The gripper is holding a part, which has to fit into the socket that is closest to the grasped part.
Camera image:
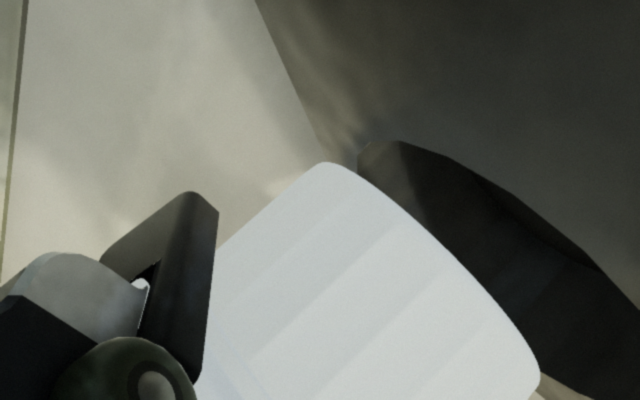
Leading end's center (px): [419, 264]
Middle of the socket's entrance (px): [479, 274]
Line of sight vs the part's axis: 80.8 degrees
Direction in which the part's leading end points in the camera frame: [0.73, -0.67, 0.10]
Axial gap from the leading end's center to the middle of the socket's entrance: 3 mm
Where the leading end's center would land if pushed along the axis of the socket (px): [430, 253]
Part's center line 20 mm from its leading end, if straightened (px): [349, 335]
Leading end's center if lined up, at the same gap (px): [467, 287]
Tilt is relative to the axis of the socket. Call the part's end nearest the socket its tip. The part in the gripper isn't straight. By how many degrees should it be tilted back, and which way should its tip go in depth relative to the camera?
5.1°, tip away from the camera
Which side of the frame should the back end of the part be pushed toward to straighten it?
Right
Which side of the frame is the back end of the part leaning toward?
Left
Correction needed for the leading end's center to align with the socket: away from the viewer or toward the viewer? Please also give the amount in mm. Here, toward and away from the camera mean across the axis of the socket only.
Toward, 11 mm
